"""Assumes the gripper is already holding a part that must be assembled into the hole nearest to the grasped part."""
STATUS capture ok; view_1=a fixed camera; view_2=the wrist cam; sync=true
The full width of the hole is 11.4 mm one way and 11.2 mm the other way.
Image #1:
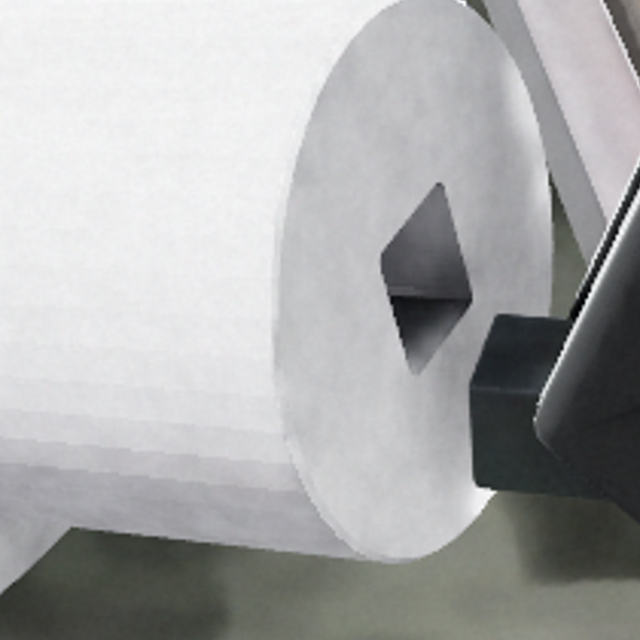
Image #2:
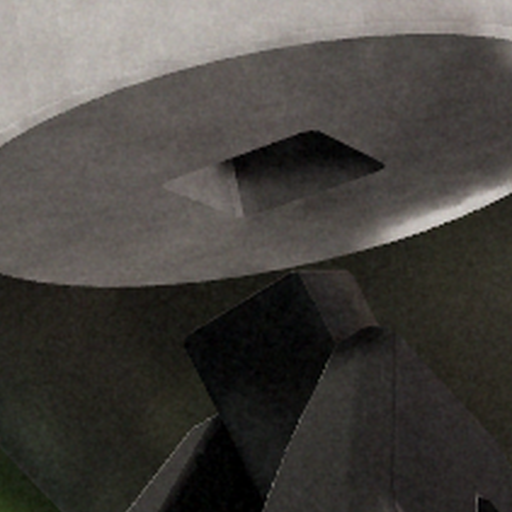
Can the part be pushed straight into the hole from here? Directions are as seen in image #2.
Not yet. Tilt the part's rear end 15.6 deg left and 4.8 deg toward the camera, pivoting on its leading end. Move the part 2.3 mm right and 8.4 mm toward the camera. Then guide it straight in.
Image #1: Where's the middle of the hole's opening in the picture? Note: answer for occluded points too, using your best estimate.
(427, 279)
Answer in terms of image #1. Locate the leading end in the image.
(482, 399)
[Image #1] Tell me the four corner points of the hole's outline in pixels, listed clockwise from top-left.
(441, 176), (474, 300), (413, 383), (376, 257)
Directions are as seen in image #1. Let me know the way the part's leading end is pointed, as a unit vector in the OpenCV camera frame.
[-0.96, -0.11, 0.26]
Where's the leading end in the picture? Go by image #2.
(265, 301)
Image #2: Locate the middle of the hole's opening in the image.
(276, 176)
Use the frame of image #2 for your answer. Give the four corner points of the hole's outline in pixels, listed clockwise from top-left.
(156, 185), (313, 128), (390, 167), (242, 219)
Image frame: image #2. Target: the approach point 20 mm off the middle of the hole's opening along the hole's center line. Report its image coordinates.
(339, 478)
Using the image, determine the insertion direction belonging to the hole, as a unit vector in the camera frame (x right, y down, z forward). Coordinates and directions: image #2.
[-0.20, -0.93, 0.30]
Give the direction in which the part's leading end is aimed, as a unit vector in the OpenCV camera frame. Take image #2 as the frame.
[-0.46, -0.87, 0.19]
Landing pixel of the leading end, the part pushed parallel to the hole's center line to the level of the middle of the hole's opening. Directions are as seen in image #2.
(249, 222)
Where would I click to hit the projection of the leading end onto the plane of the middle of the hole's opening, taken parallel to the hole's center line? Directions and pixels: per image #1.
(416, 394)
